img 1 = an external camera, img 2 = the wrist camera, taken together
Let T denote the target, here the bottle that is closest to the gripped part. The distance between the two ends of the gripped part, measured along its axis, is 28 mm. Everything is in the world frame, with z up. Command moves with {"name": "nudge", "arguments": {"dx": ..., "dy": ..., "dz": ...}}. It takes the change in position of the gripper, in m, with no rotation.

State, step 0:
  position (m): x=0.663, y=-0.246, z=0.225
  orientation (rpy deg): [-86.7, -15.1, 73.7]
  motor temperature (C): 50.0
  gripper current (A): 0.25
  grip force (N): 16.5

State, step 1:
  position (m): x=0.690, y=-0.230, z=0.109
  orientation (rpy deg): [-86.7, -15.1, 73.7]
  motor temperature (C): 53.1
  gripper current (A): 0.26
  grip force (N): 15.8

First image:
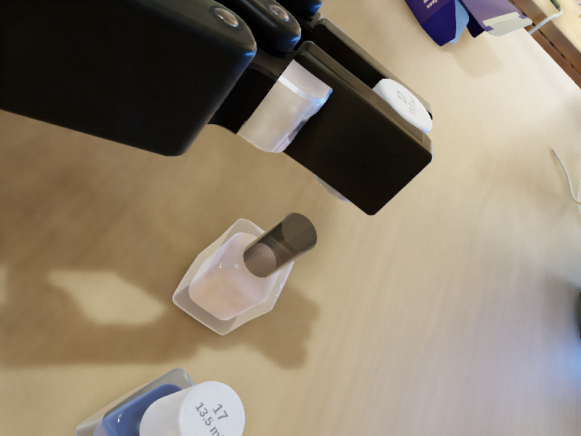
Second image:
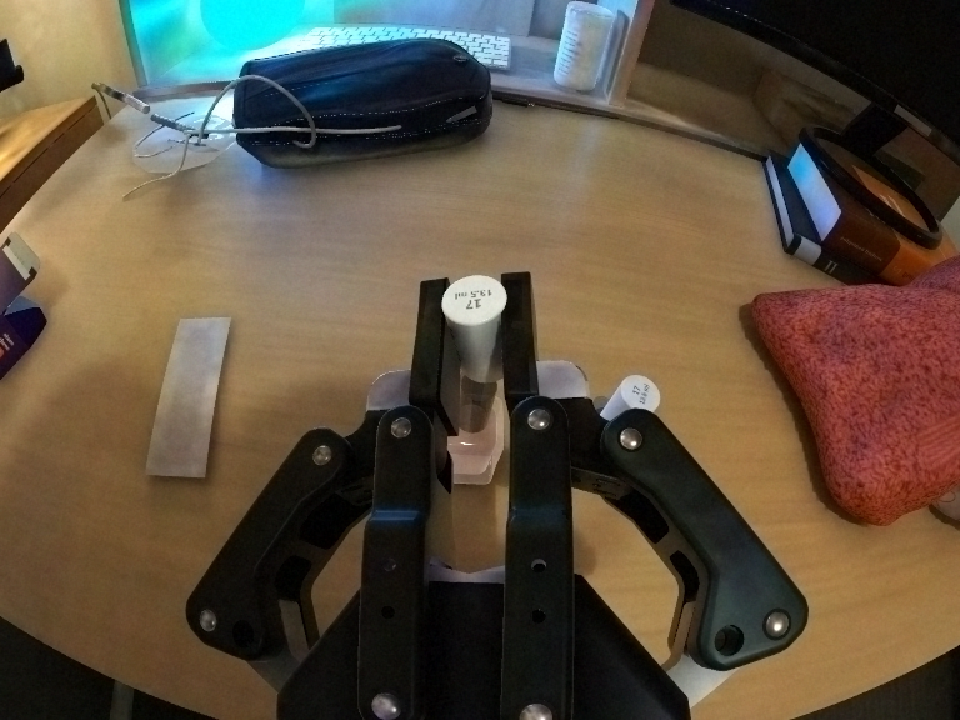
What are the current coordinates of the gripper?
x=0.690, y=-0.230, z=0.109

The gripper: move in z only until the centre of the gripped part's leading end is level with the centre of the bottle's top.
{"name": "nudge", "arguments": {"dx": 0.000, "dy": 0.000, "dz": -0.027}}
